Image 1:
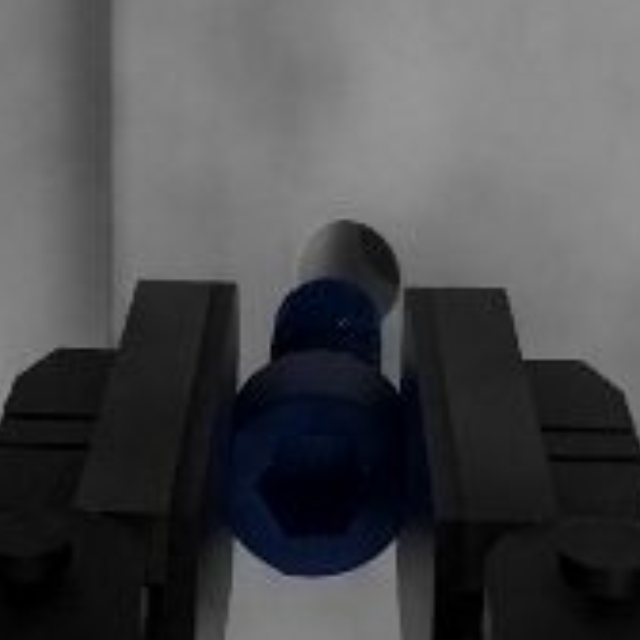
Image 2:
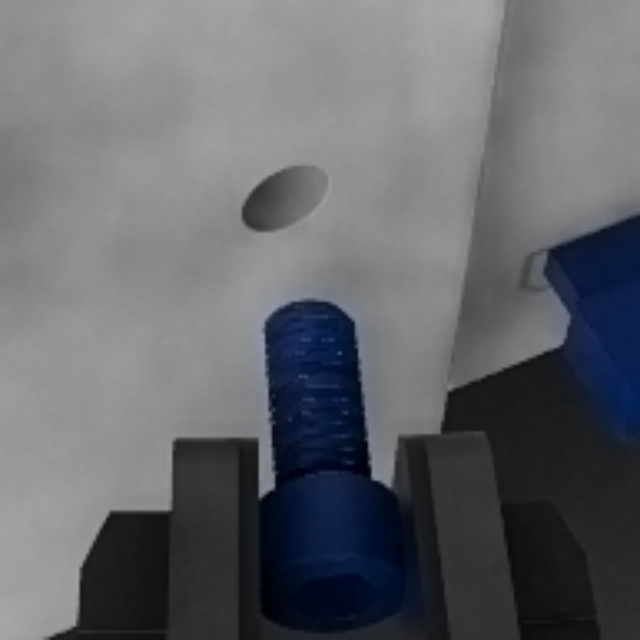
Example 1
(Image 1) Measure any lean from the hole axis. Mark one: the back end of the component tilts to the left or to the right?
right
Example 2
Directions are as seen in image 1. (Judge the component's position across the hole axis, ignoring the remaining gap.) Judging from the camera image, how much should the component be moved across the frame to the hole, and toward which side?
4.3 mm toward the left
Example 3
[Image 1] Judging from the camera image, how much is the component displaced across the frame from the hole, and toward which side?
4.3 mm toward the right
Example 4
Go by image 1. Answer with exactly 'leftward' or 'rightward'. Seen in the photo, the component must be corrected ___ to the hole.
leftward
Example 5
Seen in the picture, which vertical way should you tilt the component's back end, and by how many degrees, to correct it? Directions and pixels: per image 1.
Up, 5.6°
